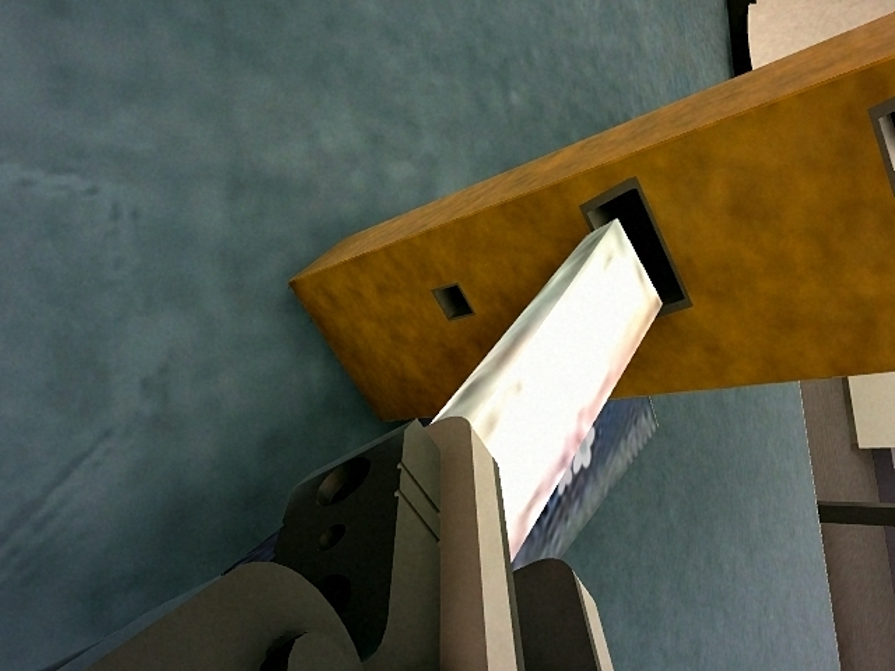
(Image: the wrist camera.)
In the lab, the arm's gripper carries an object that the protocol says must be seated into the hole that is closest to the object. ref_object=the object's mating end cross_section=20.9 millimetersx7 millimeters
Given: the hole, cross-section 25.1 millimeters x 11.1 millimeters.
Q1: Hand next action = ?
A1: Swing the object's rear end 8° toward the viewer, pivoting on its leading end. Then slide it straight in.
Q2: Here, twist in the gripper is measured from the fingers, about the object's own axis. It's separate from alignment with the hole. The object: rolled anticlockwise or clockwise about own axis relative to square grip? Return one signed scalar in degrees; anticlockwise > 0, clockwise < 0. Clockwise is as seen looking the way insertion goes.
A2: 1
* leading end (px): [625, 266]
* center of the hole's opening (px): [635, 255]
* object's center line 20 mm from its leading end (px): [578, 334]
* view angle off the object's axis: 43°
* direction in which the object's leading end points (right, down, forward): [0.54, -0.63, 0.55]
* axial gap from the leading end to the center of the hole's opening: 5 mm
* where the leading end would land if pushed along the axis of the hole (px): [634, 253]
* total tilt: 8°
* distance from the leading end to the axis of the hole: 0 mm
